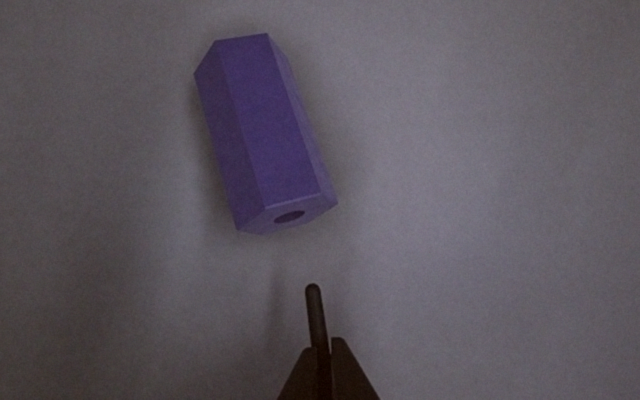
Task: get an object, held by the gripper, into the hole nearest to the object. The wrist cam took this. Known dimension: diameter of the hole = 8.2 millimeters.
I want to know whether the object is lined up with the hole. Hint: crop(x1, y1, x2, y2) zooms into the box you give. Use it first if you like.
crop(210, 180, 420, 390)
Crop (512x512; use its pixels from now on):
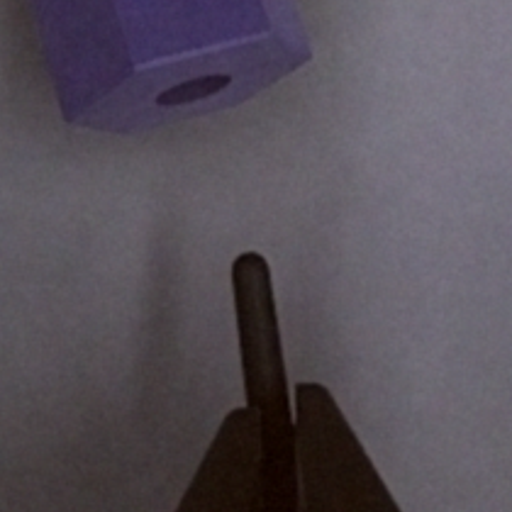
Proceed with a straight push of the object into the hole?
No. Tilt the object's back end 9° to the right and 22° toward the viewer, pivoting on its leading end. Shift the object 8 mm toward the viewer. Then guide it straight in.
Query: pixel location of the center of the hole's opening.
(193, 90)
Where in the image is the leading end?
(247, 253)
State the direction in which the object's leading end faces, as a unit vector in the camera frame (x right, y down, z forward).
[-0.13, -0.99, -0.09]
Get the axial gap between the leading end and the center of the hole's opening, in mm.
17
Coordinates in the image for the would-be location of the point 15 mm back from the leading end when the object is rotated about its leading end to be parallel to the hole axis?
(292, 395)
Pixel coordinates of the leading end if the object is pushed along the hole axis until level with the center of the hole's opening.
(201, 106)
